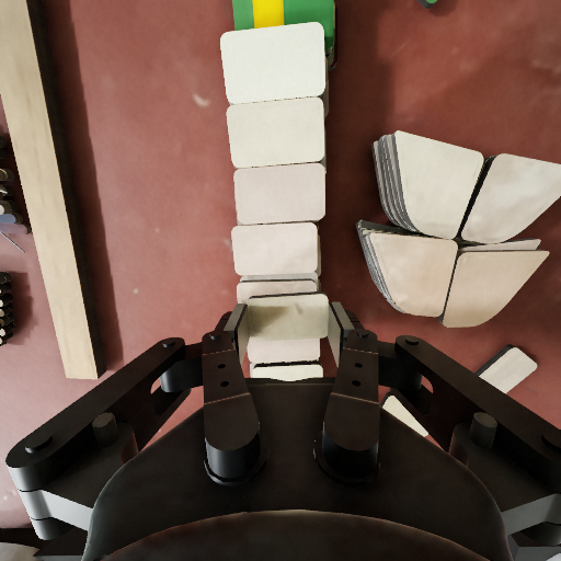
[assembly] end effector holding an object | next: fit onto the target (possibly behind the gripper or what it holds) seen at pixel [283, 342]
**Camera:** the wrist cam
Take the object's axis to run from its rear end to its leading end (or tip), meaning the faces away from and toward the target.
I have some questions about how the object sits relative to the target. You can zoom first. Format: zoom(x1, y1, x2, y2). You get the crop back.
zoom(200, 220, 410, 430)
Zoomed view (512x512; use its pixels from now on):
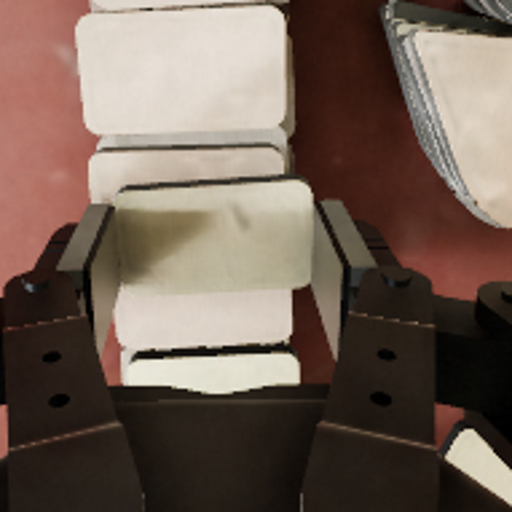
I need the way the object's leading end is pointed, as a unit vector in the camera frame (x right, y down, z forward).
[0.02, -0.31, 0.95]
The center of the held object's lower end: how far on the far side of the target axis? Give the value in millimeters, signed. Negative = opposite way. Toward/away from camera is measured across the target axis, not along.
-22.0
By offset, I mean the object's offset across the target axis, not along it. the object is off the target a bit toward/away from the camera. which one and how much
toward, 22.0 mm
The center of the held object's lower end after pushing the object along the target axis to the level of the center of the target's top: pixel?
x=214, y=223
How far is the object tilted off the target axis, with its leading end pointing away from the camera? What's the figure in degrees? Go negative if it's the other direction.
-1
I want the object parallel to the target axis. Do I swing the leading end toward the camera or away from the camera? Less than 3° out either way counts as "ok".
ok
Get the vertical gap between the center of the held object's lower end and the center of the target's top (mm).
5.3
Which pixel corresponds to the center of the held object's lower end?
x=214, y=232
